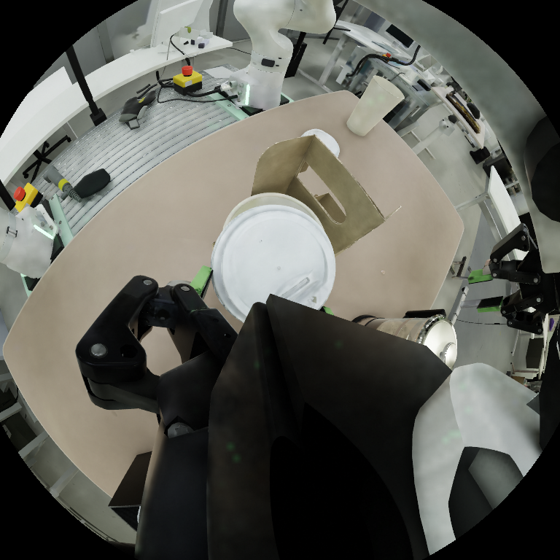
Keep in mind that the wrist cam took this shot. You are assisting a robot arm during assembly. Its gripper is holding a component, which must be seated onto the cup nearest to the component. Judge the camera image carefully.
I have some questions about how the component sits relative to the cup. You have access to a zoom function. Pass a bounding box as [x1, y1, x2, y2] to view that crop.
[110, 120, 430, 440]
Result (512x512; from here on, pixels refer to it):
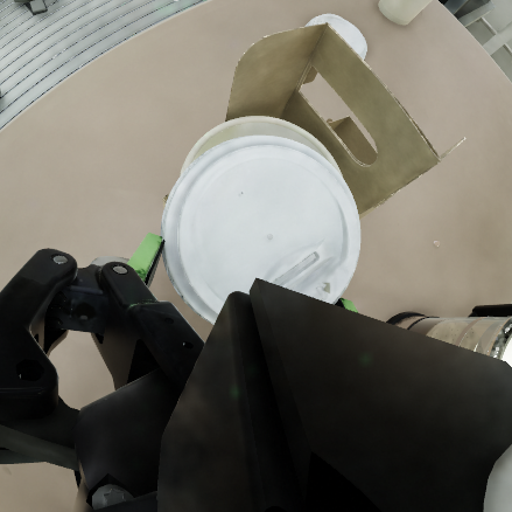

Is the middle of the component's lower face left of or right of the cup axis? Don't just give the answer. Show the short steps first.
Leading end at (264, 236), cup at (269, 192)
Gap along the axis ≈ 10.1 mm
Pushed straight on, it lands at (260, 240)
Its miss has a component of 8.8 px left
Scale that way ≈ 2.01 px/mm
Offset = 8.8 / 2.01 = 4.4 mm
Answer: Left

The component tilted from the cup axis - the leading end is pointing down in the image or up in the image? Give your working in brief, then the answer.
Leading end at (264, 236)
10 mm back along its center line: (269, 236)
If it were straight, that would be at (269, 231)
The difference has a component of 4.9 px down in the image
At about 2.32 px/mm, that's 4.9 / 2.32 = 2.1 mm
Its rear end leans asin(2.1 / 10) = 12° that way, so its leading end points up in the image
Answer: Up

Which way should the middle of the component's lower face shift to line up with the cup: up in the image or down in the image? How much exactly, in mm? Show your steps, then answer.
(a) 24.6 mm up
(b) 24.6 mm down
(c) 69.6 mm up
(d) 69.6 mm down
Leading end at (264, 236), cup at (269, 192)
Gap along the axis ≈ 10.1 mm
Pushed straight on, it lands at (260, 240)
Its miss has a component of 48.9 px down in the image
Scale that way ≈ 1.99 px/mm
Offset = 48.9 / 1.99 = 24.6 mm
Answer: a

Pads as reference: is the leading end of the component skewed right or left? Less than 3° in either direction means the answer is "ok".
ok

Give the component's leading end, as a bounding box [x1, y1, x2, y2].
[160, 135, 357, 335]

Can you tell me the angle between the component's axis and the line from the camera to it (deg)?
12°
